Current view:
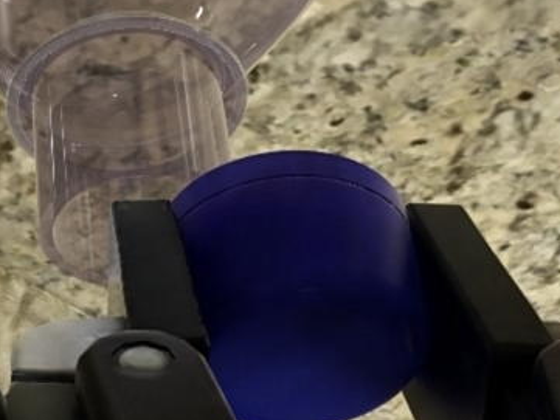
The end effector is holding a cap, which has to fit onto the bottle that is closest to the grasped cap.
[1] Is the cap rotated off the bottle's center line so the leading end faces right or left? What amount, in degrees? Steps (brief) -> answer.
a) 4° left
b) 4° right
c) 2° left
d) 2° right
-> Leading end at (280, 235)
10 mm back along its center line: (290, 300)
If it were straight, that would be at (292, 304)
The difference has a component of 2.4 px left
At about 8.77 px/mm, that's 2.4 / 8.77 = 0.3 mm
Its rear end leans asin(0.3 / 10) = 2° that way, so its leading end points right
Final answer: d
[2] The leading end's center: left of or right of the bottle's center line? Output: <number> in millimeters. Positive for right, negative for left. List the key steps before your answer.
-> Leading end at (280, 235), bottle at (140, 229)
Gap along the axis ≈ 4.2 mm
Pushed straight on, it lands at (274, 207)
Its miss has a component of 136.7 px right
Scale that way ≈ 8.18 px/mm
Offset = 136.7 / 8.18 = 16.7 mm
Final answer: 16.7
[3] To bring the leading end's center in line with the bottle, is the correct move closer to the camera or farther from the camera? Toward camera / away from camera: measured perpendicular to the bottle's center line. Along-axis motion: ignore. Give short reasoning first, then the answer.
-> Leading end at (280, 235), bottle at (140, 229)
Gap along the axis ≈ 4.2 mm
Pushed straight on, it lands at (274, 207)
Its miss has a component of 3.4 px closer to the camera
Scale that way ≈ 4.9 px/mm
Offset = 3.4 / 4.9 = 0.7 mm
Final answer: farther
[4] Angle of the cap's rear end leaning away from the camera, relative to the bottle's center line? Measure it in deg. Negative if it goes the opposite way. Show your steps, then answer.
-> If it were straight, the cap would be seen about 54° from end-on
It's seen about 50° from end-on
Its rear end leans 54 - 50 = 4° closer to the camera, so its leading end points farther from the camera
Final answer: -4
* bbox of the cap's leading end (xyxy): [156, 148, 406, 311]
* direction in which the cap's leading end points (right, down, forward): [0.00, -0.72, 0.69]
